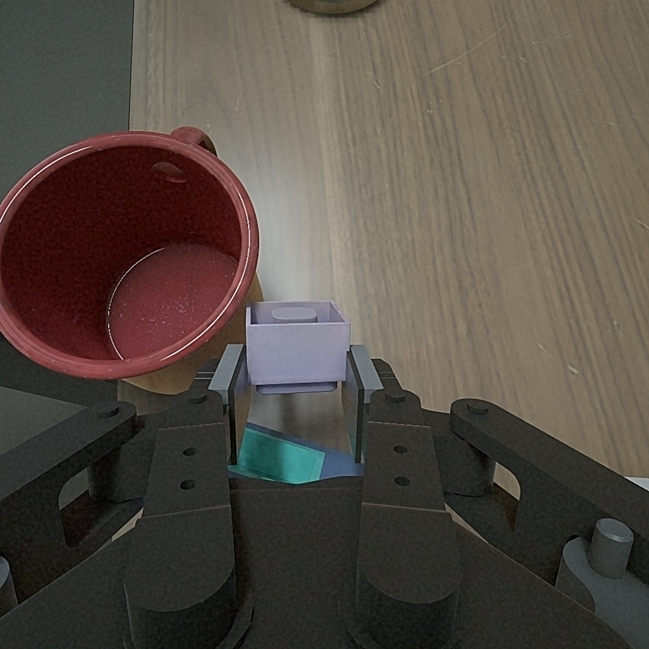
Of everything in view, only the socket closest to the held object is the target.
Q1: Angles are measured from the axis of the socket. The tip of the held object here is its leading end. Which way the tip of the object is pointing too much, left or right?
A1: It points too much to the right.
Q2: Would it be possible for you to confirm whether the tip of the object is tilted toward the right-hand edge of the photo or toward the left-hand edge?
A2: It is tilted toward the right-hand edge.
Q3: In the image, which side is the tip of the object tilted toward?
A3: Right
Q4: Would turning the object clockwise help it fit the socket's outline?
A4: Yes.
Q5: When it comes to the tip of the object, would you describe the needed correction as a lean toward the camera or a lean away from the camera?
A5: Toward
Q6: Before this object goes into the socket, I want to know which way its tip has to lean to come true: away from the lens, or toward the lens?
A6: Toward the lens
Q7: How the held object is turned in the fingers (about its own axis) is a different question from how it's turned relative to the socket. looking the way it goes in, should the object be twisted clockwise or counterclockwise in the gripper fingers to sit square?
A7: clockwise
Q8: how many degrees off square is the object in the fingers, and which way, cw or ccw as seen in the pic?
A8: 6° ccw
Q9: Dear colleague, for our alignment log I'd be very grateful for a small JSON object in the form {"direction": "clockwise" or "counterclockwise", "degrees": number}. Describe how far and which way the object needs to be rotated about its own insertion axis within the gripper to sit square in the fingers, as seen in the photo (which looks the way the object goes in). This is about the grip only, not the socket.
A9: {"direction": "clockwise", "degrees": 6}
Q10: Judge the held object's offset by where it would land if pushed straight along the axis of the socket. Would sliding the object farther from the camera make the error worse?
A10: No
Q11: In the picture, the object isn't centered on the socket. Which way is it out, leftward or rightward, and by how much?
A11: Rightward, 1 mm
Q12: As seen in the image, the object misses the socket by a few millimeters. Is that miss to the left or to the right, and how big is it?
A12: To the right, 1 mm
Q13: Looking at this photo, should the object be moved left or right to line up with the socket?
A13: It should be moved left.
